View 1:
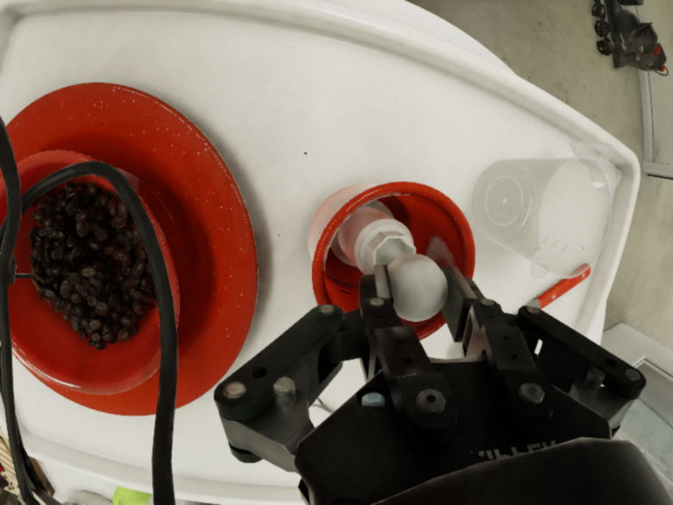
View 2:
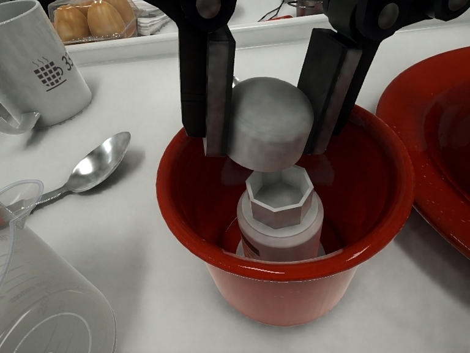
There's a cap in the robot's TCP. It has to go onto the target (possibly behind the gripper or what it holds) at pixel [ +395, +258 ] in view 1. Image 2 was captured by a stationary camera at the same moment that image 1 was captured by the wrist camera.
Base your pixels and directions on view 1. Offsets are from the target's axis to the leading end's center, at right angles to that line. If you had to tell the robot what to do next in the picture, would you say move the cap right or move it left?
I'd say move it left.
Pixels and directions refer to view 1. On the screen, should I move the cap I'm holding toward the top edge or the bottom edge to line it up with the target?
top
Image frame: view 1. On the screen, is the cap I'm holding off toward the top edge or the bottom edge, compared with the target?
bottom
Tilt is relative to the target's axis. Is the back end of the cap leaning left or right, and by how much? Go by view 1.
Left, 13.7°
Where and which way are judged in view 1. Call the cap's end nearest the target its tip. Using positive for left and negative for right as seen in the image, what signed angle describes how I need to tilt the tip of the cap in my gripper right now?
13.7°
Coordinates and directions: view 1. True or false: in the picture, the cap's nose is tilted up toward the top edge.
False
